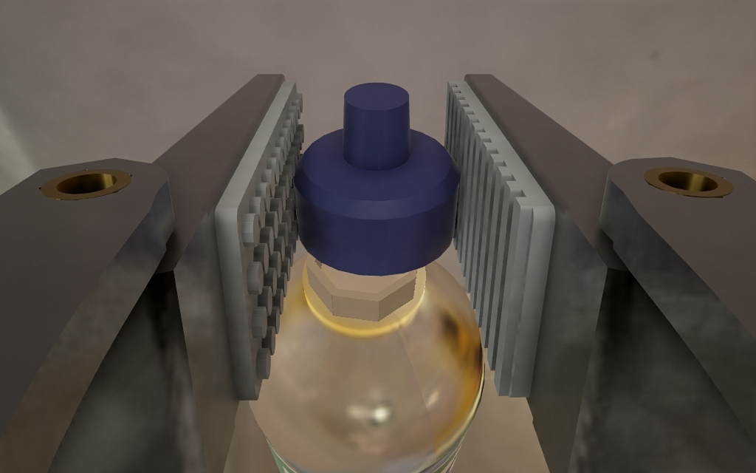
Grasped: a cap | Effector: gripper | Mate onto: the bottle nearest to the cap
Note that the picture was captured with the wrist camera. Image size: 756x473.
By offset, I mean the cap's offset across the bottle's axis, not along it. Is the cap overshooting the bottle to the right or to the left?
right

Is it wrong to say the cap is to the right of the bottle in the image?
No

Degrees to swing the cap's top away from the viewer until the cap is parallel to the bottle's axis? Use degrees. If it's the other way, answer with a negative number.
-16

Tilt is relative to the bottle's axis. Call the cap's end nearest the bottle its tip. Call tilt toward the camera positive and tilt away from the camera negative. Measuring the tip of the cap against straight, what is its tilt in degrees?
+16°
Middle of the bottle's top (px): (364, 251)
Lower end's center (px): (376, 224)
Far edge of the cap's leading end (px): (375, 182)
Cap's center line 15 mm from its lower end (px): (376, 141)
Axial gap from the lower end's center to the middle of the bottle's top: 7.3 mm
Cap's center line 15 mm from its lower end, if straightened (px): (377, 159)
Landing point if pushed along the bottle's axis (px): (375, 250)
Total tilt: 16 degrees
